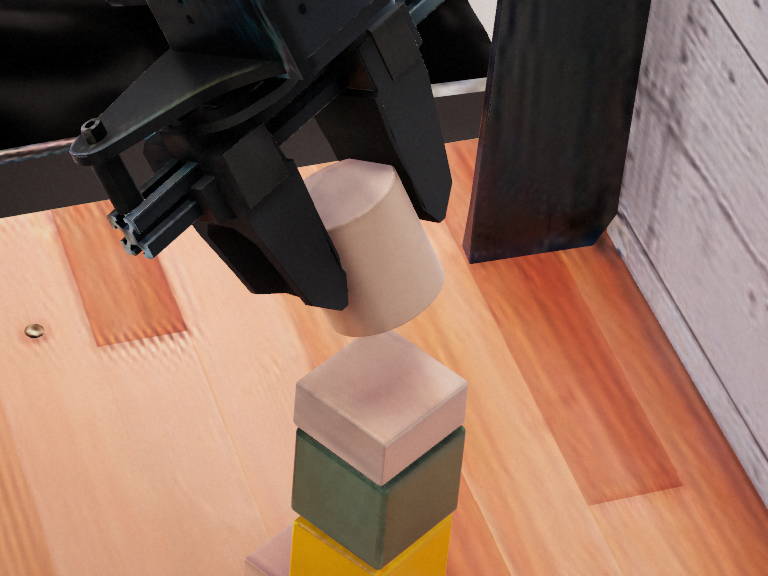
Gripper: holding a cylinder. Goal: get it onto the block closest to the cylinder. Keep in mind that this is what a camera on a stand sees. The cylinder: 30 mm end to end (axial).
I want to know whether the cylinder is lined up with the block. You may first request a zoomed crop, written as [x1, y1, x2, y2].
[90, 90, 540, 540]
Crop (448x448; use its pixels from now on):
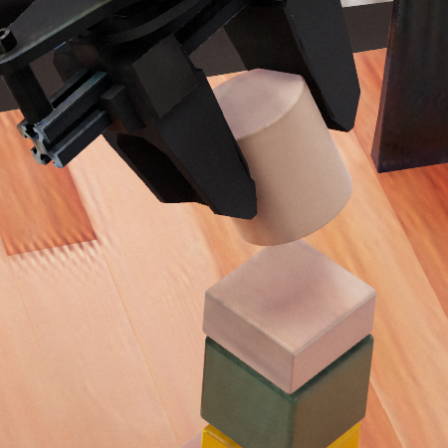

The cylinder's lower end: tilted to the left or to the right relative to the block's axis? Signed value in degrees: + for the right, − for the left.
+27

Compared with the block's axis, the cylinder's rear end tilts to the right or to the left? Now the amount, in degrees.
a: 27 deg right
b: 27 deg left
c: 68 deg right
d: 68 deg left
b

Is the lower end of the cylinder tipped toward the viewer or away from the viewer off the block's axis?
Toward

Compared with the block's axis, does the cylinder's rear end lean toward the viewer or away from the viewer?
Away

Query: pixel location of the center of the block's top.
x=290, y=289

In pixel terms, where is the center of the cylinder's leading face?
x=295, y=207

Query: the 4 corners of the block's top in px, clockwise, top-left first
x=202, y=288, x=287, y=227, x=379, y=289, x=294, y=353

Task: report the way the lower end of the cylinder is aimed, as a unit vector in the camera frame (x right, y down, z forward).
[0.38, 0.78, 0.50]

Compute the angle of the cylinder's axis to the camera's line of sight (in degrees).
60

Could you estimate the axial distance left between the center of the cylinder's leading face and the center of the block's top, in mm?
27

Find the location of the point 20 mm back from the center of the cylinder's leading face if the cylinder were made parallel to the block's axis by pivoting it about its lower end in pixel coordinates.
x=300, y=142

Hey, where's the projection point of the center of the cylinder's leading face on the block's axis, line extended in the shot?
x=297, y=207

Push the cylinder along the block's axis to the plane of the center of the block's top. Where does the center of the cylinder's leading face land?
x=288, y=288

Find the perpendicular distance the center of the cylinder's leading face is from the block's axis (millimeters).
1
